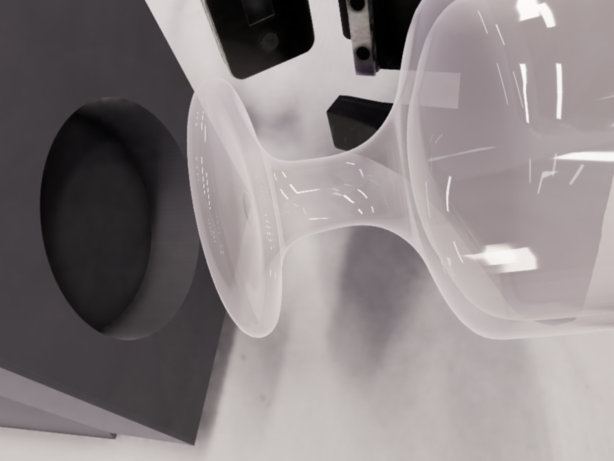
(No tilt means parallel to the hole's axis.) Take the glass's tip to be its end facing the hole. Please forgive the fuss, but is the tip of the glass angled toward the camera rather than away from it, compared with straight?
Yes
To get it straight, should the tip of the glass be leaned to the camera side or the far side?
Lean it 10° to the far side.
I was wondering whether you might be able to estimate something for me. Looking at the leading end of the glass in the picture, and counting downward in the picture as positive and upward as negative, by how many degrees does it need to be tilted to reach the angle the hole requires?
-6°
